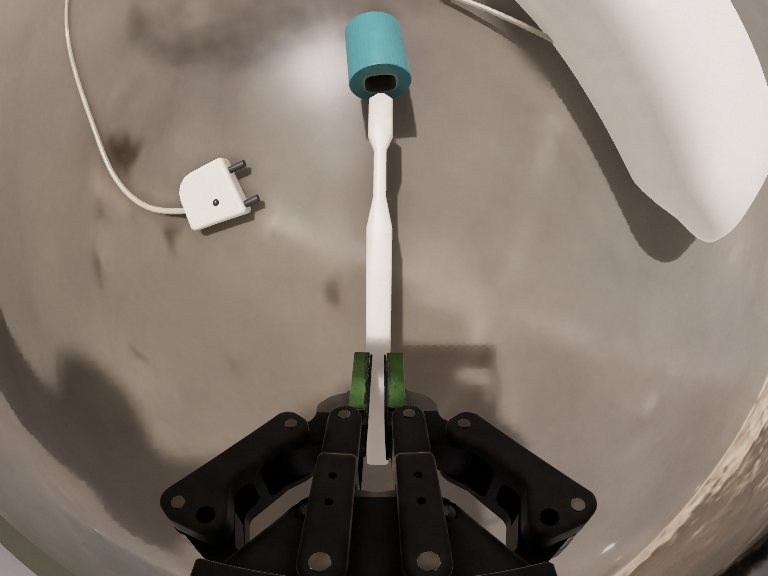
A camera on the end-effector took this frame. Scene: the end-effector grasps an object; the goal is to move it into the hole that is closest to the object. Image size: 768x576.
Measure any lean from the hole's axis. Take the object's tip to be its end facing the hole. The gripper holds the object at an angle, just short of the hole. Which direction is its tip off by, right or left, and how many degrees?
Right, 7 degrees
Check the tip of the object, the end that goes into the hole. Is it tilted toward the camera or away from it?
Toward the camera
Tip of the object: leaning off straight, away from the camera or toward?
Toward
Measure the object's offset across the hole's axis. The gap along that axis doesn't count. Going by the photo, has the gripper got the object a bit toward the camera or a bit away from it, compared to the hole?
A bit away from the camera, 7 mm.
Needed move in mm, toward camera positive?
7 mm
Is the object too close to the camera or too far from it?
Too far
